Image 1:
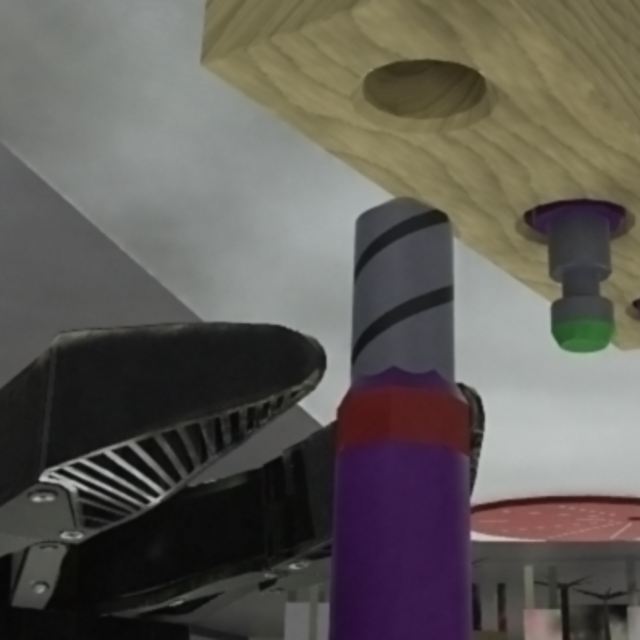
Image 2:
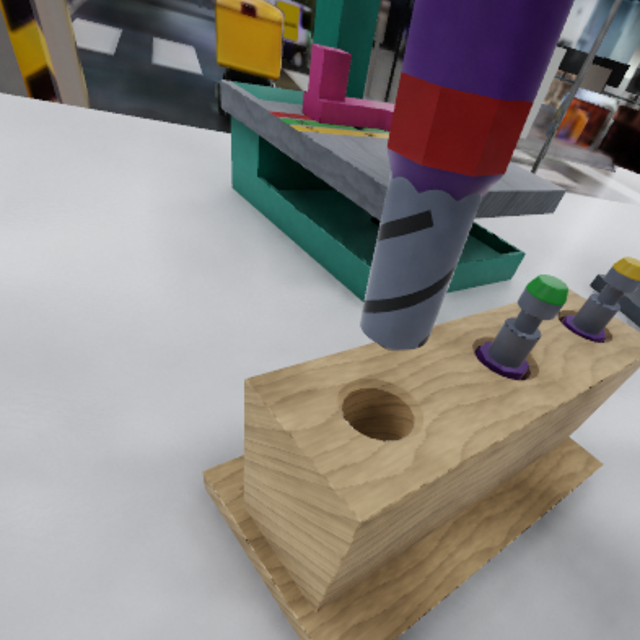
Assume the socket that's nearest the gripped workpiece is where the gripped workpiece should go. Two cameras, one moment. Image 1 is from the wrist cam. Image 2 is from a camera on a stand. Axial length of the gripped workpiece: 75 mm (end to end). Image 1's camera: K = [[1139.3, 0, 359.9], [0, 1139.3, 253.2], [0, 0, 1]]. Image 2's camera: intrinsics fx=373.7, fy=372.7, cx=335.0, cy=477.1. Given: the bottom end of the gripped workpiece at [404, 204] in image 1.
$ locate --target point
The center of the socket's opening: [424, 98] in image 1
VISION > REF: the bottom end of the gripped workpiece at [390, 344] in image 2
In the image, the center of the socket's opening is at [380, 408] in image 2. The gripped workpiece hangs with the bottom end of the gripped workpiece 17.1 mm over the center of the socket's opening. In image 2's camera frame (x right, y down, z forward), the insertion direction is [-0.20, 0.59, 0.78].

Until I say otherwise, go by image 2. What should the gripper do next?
Tilt the gripped workpiece's back end 3° right, pivoting on its leading end. Shift the gripped workpiece 3 mm right and 4 mm away from the camera. Then guide it straight in.

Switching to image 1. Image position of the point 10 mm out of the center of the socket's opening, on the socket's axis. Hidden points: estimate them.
[423, 166]

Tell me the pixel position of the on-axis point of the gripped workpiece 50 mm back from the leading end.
[399, 627]

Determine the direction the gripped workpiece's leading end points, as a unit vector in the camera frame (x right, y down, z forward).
[0.03, -0.90, 0.43]

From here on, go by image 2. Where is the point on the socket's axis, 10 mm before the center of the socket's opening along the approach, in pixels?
[395, 370]

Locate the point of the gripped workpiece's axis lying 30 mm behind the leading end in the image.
[458, 108]

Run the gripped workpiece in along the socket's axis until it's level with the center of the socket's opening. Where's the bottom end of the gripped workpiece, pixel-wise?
[365, 414]

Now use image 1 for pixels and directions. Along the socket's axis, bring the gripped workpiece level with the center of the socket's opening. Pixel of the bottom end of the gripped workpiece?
[405, 83]

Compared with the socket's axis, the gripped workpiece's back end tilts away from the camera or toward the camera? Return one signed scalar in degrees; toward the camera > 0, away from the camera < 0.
3
